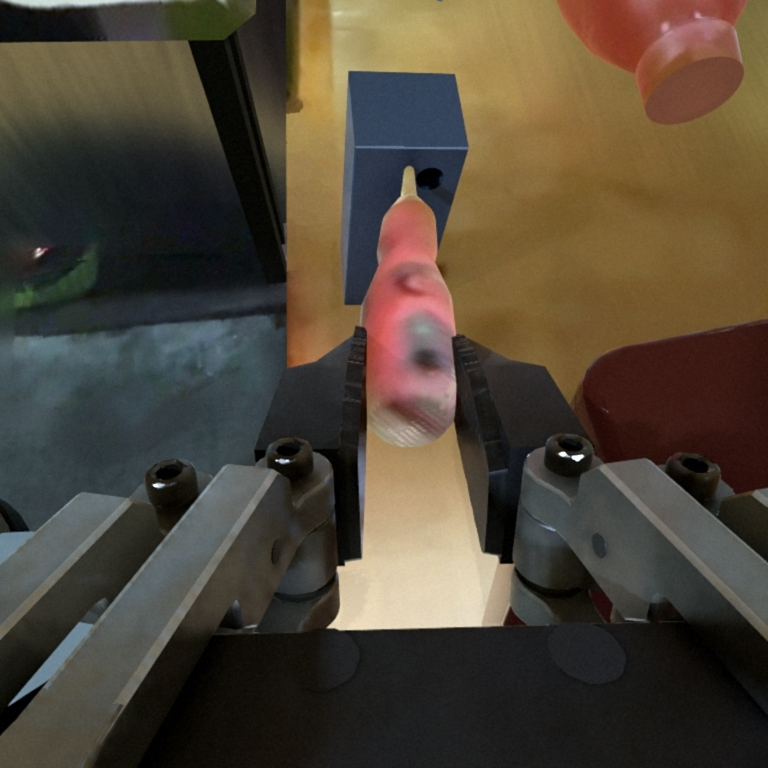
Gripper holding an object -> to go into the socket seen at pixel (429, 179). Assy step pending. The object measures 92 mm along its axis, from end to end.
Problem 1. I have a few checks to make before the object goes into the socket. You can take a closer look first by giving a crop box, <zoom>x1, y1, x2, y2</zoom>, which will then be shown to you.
<zoom>340, 110, 500, 270</zoom>
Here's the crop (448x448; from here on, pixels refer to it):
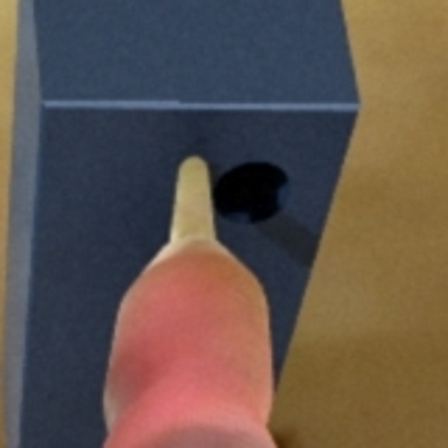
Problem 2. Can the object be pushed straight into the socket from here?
Not yet. Swing the object's back end 3° right and 15° away from the camera, pivoting on its leading end. Move the object 6 mm right and 7 mm away from the camera. Then slide it straight in.
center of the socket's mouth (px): [251, 193]
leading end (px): [193, 172]
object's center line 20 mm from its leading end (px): [195, 286]
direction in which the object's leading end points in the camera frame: [0.01, -0.79, 0.62]
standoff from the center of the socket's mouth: 2 mm
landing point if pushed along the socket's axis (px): [191, 160]
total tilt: 16°
